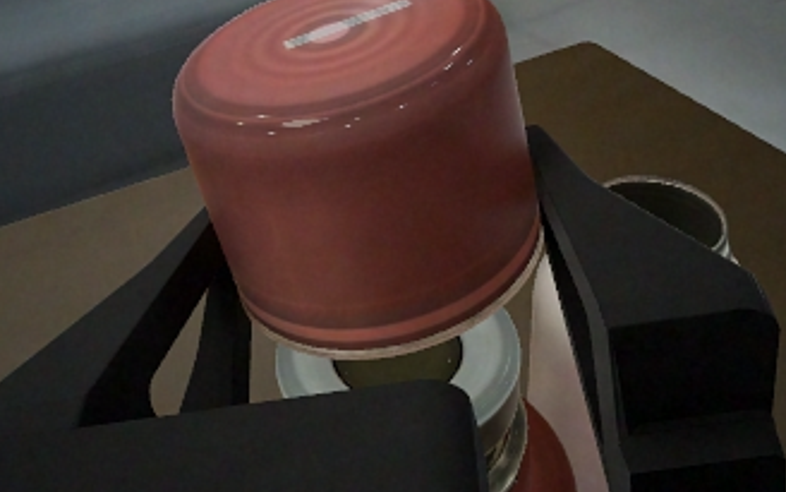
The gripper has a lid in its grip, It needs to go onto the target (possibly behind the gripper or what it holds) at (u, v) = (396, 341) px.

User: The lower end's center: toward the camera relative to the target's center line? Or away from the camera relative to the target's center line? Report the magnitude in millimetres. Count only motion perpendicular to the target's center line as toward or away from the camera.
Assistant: away, 9.9 mm
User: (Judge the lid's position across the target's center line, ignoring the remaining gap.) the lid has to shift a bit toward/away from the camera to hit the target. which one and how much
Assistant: toward, 9.9 mm
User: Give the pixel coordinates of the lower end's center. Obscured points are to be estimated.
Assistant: (387, 244)
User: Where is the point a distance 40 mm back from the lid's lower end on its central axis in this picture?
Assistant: (341, 76)
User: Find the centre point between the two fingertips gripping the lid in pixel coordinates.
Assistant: (379, 181)
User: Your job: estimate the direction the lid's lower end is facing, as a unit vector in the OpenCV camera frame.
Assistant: [0.22, 0.83, 0.52]
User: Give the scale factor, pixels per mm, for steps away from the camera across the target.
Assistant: 3.5
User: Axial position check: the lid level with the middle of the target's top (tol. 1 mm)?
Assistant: no
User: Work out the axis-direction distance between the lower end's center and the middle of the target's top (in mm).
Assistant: 17.8 mm
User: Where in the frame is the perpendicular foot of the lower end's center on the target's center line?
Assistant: (393, 276)
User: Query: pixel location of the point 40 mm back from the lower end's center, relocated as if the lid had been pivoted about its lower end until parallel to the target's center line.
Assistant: (377, 73)
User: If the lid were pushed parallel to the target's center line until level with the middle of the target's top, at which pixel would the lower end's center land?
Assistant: (391, 308)
